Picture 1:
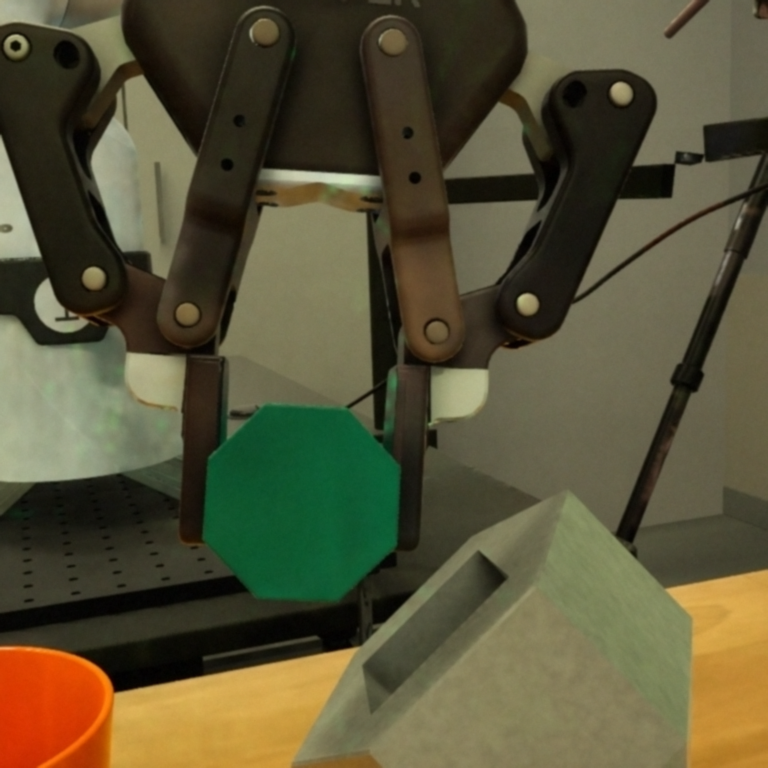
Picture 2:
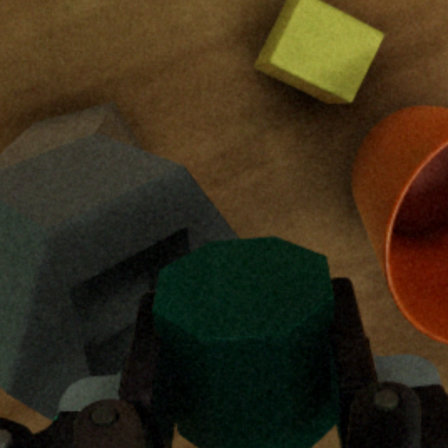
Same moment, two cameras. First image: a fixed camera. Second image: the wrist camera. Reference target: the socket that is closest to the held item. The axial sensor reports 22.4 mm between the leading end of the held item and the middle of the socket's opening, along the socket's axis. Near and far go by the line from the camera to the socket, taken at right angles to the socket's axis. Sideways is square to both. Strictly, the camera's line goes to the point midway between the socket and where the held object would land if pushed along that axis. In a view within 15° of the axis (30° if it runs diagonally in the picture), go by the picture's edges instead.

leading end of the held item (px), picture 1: [361, 559]
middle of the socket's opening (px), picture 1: [429, 624]
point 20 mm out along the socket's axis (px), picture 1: [366, 560]
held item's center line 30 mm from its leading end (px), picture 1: [264, 455]
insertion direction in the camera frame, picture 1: [0.70, 0.72, 0.03]
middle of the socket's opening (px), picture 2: [142, 317]
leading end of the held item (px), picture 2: [195, 319]
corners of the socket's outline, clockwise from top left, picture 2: [69, 288], [187, 226], [202, 339], [98, 406]
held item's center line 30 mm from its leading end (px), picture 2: [289, 369]
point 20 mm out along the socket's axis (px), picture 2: [193, 347]
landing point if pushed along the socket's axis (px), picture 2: [136, 286]
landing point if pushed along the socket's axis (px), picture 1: [435, 635]

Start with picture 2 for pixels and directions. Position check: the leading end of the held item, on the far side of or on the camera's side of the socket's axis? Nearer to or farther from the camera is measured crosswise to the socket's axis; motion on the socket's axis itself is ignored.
camera's side

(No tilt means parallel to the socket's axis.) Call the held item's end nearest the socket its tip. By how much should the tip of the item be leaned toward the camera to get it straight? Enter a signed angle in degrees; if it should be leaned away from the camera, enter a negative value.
2°

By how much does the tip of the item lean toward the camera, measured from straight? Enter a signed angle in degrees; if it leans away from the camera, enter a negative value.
-2°

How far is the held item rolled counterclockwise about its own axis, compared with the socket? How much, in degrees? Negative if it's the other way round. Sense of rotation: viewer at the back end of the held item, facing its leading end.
1

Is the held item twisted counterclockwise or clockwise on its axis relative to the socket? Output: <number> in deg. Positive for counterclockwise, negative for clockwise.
1
